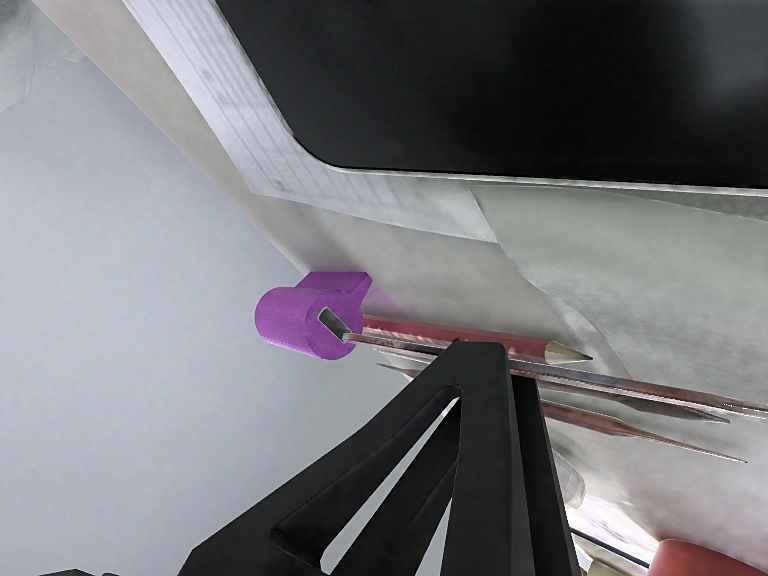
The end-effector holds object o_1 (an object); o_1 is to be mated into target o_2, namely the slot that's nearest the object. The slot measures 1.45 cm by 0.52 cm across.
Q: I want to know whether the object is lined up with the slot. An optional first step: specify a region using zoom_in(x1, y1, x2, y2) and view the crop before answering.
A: zoom_in(260, 210, 440, 390)
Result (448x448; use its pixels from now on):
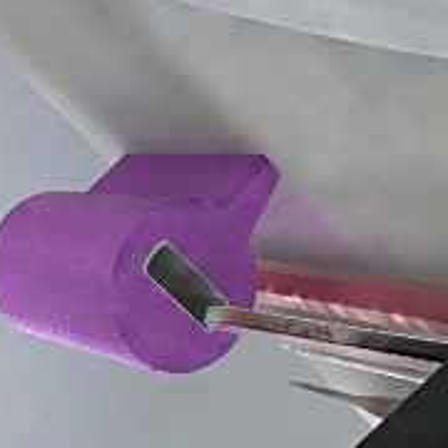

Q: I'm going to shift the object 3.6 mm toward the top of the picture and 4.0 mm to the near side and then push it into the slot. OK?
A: Not yet. Swing the object's rear end 6.5° to the near side, pivoting on its leading end. Turn it 21.6° clockwise, as seen from its rear end. Then make that move, and guide it straight in.
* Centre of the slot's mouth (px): (187, 286)
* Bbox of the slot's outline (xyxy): [143, 240, 228, 331]
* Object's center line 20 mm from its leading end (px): (314, 335)
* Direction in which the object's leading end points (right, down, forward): [-0.71, -0.03, 0.70]
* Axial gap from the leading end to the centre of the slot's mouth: 2.4 mm
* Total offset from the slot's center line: 5.4 mm
